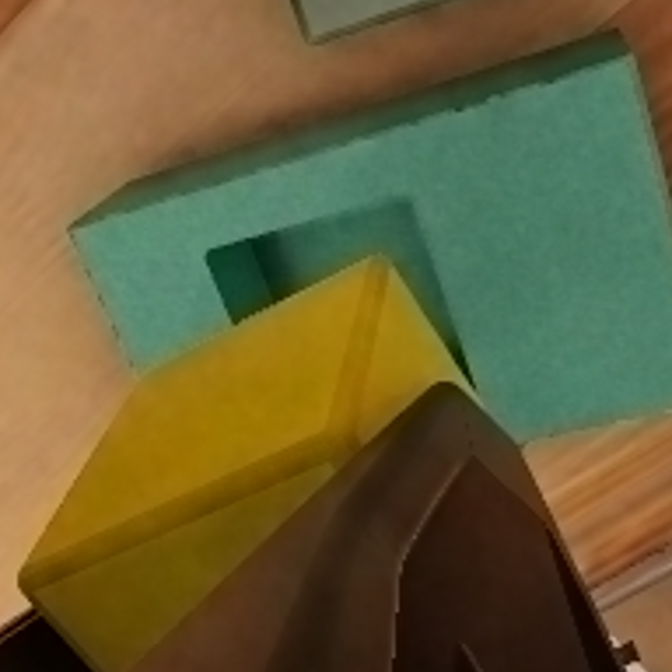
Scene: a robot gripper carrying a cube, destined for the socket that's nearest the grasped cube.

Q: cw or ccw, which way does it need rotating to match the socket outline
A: cw
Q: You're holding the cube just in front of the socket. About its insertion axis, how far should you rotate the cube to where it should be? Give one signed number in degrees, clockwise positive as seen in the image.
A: +12°
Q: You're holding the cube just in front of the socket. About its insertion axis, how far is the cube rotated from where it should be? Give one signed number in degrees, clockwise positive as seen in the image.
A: -12°
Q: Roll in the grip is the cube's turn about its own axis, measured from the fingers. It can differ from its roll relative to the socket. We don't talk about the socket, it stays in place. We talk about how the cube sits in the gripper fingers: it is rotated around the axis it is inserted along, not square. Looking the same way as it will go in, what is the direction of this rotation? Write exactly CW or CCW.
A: CW
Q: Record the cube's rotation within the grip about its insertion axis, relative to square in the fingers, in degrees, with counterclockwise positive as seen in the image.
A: -3°
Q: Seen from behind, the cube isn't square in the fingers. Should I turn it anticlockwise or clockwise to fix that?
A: anticlockwise
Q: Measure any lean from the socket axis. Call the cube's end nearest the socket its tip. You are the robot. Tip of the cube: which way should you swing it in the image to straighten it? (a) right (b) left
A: a
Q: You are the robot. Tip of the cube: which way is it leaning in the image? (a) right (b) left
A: b
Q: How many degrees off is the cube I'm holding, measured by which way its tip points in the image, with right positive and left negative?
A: -4°
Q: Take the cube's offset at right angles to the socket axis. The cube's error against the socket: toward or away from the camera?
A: Toward
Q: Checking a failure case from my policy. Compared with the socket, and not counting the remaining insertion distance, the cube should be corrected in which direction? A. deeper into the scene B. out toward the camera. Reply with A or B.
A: A
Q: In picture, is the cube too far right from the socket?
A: Yes
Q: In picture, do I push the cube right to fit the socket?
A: No
